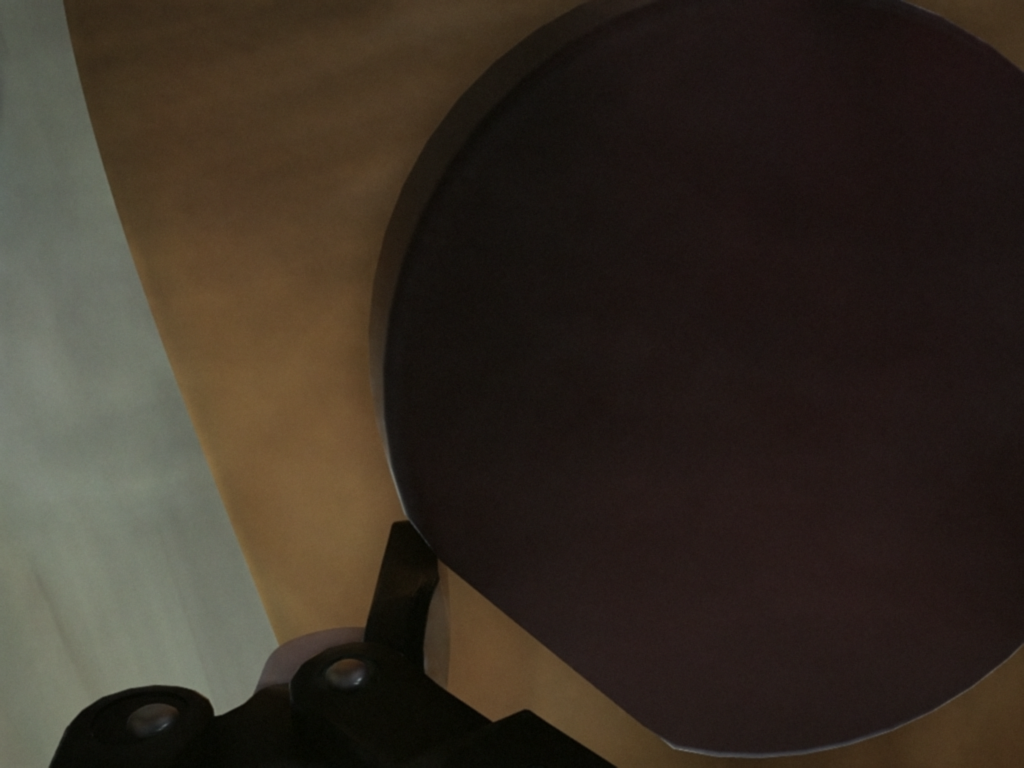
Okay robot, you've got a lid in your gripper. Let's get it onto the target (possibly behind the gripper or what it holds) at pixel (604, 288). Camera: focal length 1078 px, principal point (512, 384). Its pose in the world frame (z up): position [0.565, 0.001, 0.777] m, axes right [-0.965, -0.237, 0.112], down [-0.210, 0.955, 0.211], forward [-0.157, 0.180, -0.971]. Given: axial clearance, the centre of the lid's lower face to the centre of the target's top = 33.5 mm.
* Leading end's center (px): (718, 365)
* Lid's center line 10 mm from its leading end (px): (735, 387)
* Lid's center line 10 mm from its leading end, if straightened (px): (741, 380)
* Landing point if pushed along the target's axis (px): (658, 326)

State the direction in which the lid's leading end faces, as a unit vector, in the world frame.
[-0.06, -0.11, -0.99]

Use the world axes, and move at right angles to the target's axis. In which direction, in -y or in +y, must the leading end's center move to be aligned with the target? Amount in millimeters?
4 mm -y

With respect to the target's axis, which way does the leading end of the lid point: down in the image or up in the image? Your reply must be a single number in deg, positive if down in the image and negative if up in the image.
-5

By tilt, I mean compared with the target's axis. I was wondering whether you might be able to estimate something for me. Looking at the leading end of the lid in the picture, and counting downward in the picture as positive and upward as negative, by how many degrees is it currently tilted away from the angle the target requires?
-5°

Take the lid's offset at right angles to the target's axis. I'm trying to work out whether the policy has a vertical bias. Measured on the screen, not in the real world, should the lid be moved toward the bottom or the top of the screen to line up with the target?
Top

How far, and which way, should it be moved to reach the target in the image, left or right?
9 mm left

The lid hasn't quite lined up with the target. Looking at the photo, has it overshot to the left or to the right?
It has overshot to the right.

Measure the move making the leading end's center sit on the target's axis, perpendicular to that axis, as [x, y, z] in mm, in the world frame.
[10.5, -4.1, 0.0]

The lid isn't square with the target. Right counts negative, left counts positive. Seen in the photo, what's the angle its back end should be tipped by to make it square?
-5°
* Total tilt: 7 deg
